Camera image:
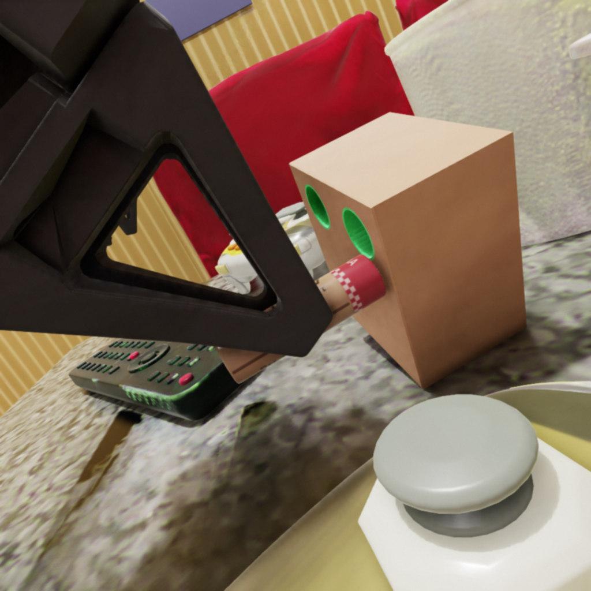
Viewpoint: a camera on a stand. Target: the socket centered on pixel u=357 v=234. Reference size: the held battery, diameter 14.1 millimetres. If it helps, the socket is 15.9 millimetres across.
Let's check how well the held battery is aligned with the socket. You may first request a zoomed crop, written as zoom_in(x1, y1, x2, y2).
zoom_in(310, 170, 530, 390)
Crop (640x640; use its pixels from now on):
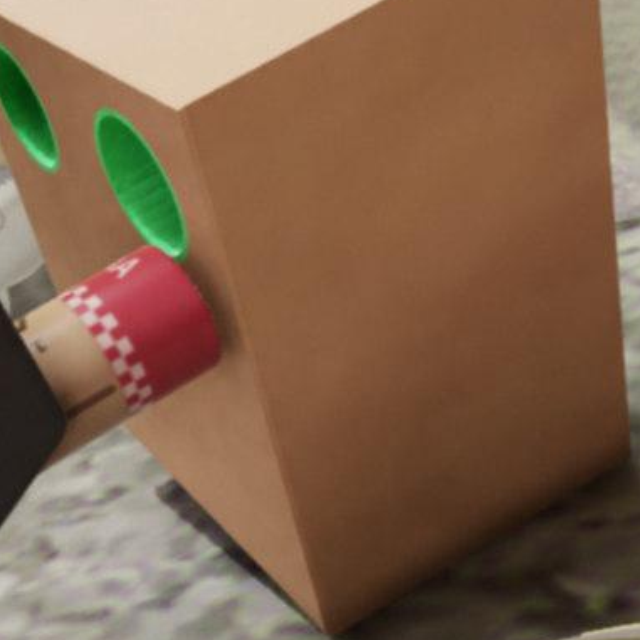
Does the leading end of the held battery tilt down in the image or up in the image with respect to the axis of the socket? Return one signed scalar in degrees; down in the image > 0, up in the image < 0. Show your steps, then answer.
Leading end at (192, 299)
10 mm back along its center line: (108, 348)
If it were straight, that would be at (107, 346)
The difference has a component of 2.7 px down in the image
At about 10.02 px/mm, that's 2.7 / 10.02 = 0.3 mm
Its rear end leans asin(0.3 / 10) = 2° that way, so its leading end points up in the image
=> -2
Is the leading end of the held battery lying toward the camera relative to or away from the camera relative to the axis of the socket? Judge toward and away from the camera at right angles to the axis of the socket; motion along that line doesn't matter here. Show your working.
Leading end at (192, 299), socket at (139, 186)
Gap along the axis ≈ 1.4 mm
Pushed straight in, it lands at (203, 292)
Its miss has a component of 5.5 px toward the camera
Scale that way ≈ 3.11 px/mm
Offset = 5.5 / 3.11 = 1.8 mm
=> Toward
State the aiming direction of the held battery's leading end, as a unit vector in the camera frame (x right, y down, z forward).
[0.86, -0.50, 0.12]
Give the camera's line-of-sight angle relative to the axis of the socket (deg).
72°
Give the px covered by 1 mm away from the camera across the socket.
3.1
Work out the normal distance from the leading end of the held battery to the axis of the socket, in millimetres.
12.7 mm
